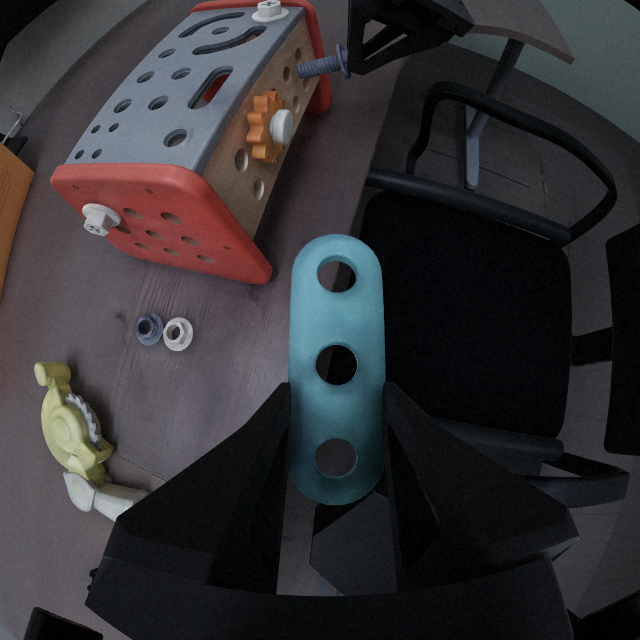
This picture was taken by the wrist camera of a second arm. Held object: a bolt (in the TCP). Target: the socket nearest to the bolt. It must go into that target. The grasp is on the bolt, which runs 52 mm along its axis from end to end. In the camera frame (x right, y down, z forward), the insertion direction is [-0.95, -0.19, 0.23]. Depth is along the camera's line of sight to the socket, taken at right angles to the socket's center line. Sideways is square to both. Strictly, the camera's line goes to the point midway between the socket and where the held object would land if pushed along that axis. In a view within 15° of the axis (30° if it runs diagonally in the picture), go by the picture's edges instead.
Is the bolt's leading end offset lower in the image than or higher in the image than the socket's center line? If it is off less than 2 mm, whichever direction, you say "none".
higher
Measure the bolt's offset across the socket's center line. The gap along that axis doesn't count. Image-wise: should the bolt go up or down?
Down
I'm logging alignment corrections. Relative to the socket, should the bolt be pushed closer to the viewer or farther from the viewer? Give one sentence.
It should be pushed closer to the viewer.
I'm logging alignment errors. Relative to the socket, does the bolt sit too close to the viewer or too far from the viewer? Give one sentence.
It sits too far from the viewer.
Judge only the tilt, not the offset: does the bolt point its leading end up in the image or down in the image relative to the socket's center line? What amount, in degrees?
down, 13.5 deg
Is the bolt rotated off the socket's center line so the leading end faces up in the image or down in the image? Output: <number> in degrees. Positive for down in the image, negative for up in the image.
13.5
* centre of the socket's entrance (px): [287, 75]
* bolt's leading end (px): [298, 71]
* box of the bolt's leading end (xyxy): [295, 64, 302, 79]
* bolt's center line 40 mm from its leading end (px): [343, 60]
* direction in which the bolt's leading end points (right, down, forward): [-0.93, 0.01, 0.36]
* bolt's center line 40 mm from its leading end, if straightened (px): [344, 70]
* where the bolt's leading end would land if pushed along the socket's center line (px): [289, 72]
